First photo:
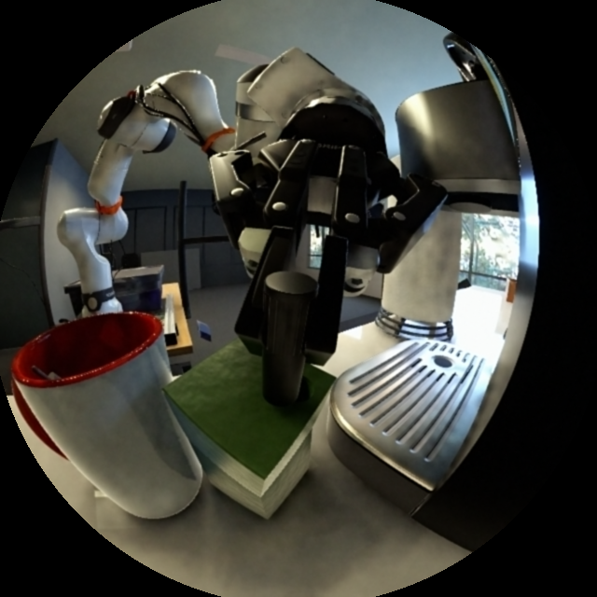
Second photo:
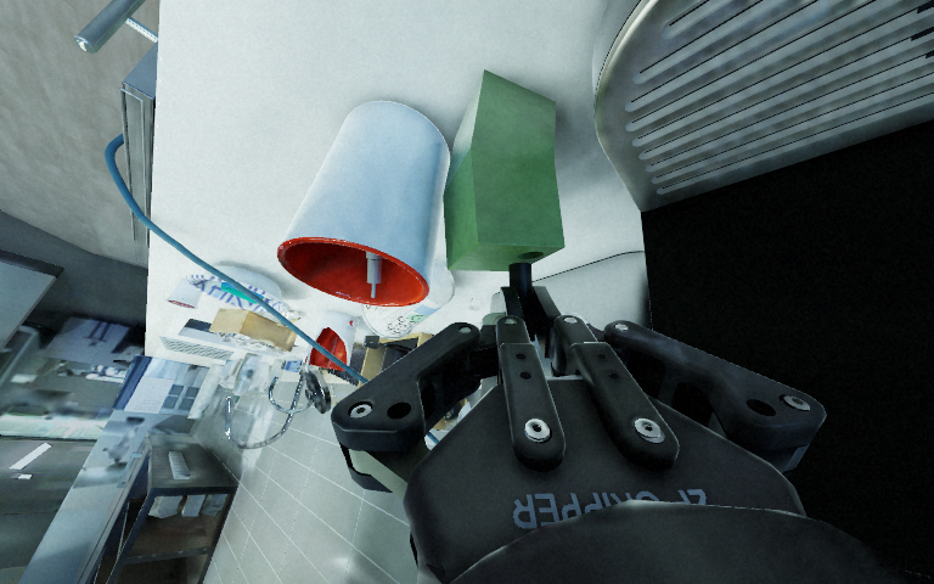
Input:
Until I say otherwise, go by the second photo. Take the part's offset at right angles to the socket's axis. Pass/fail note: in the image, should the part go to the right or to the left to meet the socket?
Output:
To the right

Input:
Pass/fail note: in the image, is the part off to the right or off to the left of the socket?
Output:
Off to the left

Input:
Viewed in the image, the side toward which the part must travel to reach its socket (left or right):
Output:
Right

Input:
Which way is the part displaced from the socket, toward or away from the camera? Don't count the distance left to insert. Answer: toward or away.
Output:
away

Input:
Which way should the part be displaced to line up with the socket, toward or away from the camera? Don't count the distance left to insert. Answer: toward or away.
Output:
toward

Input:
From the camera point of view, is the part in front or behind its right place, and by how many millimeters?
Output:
Behind, 5.3 mm

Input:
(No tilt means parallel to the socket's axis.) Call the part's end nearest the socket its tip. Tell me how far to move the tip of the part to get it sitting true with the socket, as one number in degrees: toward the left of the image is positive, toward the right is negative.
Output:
3°

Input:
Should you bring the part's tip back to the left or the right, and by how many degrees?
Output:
The left, 3°
